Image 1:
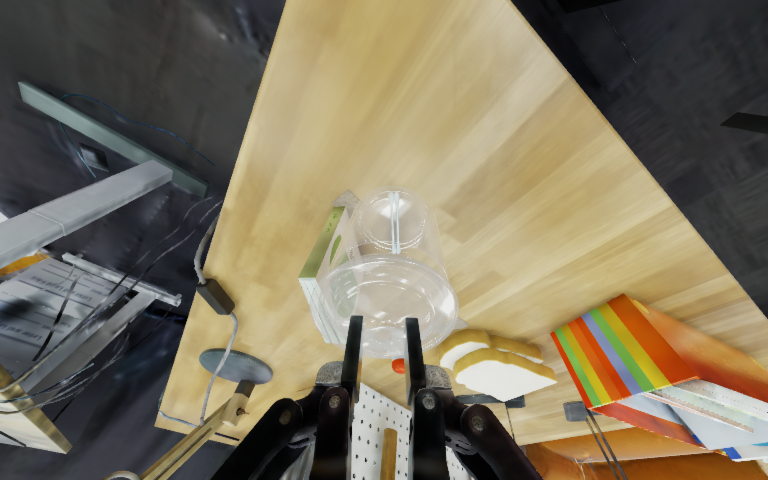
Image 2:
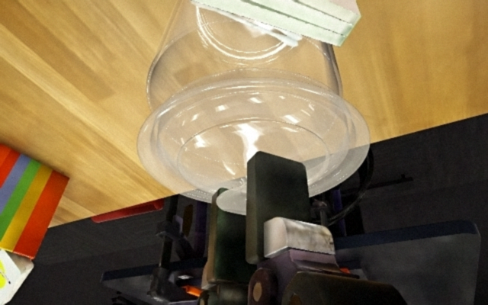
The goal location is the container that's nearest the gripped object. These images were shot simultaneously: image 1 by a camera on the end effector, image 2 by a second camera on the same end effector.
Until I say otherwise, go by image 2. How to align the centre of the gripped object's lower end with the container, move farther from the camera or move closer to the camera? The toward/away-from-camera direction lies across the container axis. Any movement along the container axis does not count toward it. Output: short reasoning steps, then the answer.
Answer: Image 2: leading end at (252, 138), container at (243, 108)
Image 1: leading end at (384, 302), container at (387, 287)
Let g be the gap along the axis, d the offset away from image 2's camera, and s the offset to the right in image 2
s ≈ 4.6 mm
In image 2 it looks 12.8 mm out along the axis: 0.69 g + 0.72 d - 0.02 s = 12.8
In image 1 it looks 9.9 mm out along the axis: 0.76 g - 0.31 d - 0.57 s = 9.9
Solving: g = 17.1 mm, d = 1.5 mm
Final answer: closer
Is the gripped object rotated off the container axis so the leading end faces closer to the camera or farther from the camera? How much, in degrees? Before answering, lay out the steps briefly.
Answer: Leading end at (252, 138)
10 mm back along its center line: (253, 158)
If it were straight, that would be at (251, 157)
The difference has a component of 1.5 px farther from the camera
At about 1.46 px/mm, that's 1.5 / 1.46 = 1.0 mm
Its tail end leans asin(1.0 / 10) = 6° that way, so its leading end points closer to the camera
Final answer: 6° closer
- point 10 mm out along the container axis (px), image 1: (386, 298)
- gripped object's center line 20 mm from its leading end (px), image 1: (383, 328)
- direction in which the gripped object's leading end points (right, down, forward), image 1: [0.02, -0.54, 0.84]
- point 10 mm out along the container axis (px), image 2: (242, 124)
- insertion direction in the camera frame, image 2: [0.04, -0.78, 0.62]
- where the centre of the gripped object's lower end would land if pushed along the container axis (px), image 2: (253, 111)
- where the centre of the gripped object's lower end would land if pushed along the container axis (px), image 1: (386, 283)
